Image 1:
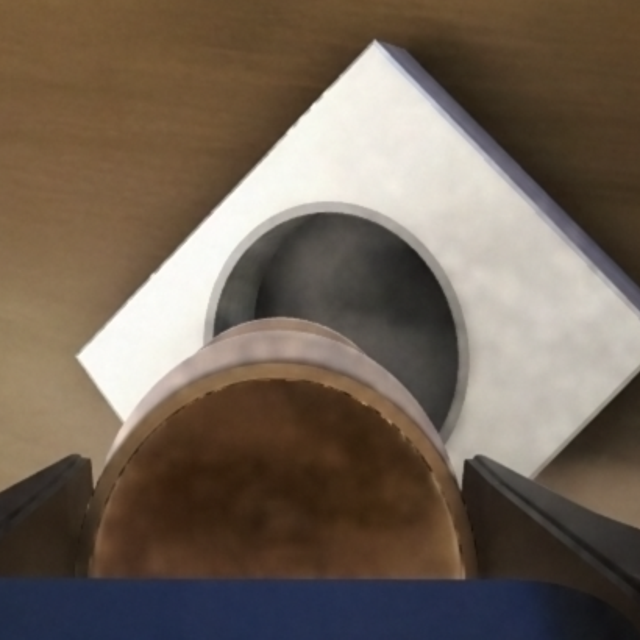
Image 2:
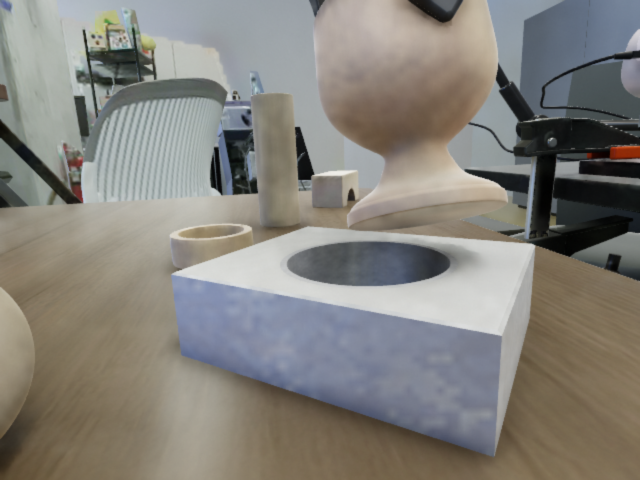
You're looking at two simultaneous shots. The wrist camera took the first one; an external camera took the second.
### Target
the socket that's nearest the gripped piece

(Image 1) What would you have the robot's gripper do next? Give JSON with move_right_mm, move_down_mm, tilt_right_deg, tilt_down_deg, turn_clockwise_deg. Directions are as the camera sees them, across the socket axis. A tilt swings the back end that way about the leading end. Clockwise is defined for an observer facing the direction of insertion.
{"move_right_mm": 5.5, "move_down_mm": -14.6, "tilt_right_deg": -19, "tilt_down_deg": 0, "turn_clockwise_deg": 0}
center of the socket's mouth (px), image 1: [331, 346]
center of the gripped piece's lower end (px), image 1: [279, 453]
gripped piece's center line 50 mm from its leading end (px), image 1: [276, 560]
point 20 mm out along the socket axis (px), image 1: [293, 366]
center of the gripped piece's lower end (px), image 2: [424, 218]
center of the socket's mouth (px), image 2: [366, 259]
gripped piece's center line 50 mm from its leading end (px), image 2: [398, 42]
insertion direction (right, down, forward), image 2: [0.04, 0.97, 0.22]
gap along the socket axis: 11 mm
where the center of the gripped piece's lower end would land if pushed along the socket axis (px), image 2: [424, 259]
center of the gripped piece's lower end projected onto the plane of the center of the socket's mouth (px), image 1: [301, 437]
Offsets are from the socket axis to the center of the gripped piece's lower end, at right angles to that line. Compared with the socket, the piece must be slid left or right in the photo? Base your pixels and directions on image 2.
Left
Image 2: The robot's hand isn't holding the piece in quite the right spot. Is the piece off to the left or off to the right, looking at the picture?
It's off to the right.
